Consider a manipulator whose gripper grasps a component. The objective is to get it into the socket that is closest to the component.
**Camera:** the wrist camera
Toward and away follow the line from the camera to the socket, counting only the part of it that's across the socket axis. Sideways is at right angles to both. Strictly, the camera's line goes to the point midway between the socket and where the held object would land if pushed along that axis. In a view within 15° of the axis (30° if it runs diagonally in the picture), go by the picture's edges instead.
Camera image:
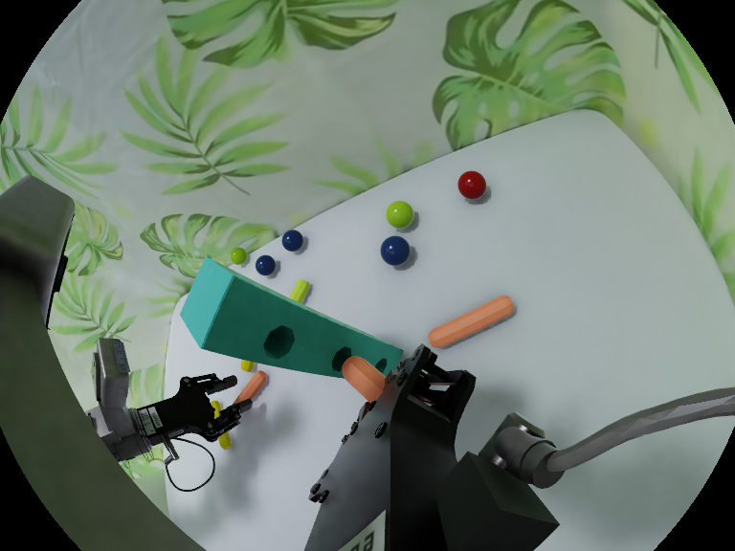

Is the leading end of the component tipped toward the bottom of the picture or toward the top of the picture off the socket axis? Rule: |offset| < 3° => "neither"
Up

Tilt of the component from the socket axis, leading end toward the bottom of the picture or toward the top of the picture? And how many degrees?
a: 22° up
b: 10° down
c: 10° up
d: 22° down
c

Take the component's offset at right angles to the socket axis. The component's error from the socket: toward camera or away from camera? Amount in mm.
Toward camera, 2.0 mm.

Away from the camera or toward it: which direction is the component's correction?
Away from the camera.
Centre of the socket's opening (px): (341, 359)
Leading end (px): (348, 363)
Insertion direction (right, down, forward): [-0.76, -0.26, 0.60]
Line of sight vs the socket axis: 56°
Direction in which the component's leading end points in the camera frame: [-0.68, -0.43, 0.59]
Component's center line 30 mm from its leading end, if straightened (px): (382, 383)
